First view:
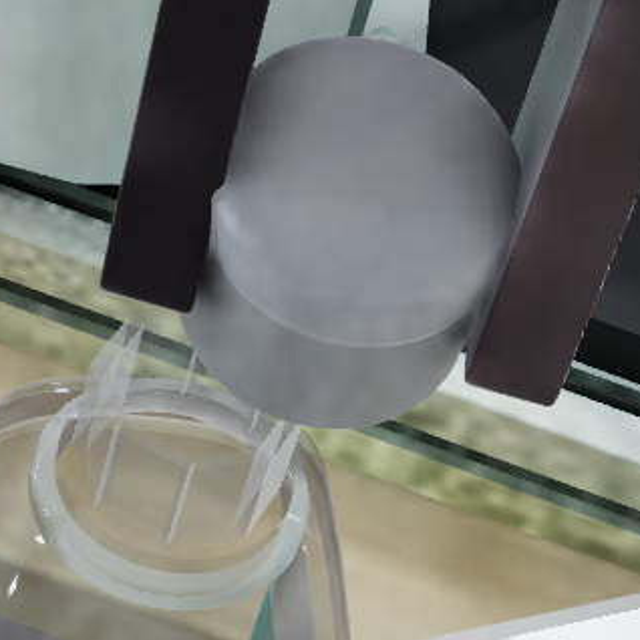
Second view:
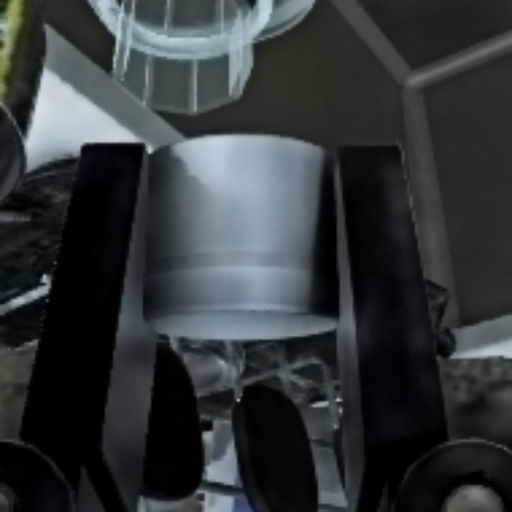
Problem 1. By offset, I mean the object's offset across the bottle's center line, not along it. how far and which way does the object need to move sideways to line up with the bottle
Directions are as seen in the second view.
7 mm left

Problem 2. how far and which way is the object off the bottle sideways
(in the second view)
7 mm right

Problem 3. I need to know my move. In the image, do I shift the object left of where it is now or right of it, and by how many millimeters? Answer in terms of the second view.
Left of it, 7 mm

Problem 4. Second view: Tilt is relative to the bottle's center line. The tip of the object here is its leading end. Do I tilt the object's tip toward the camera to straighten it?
No.
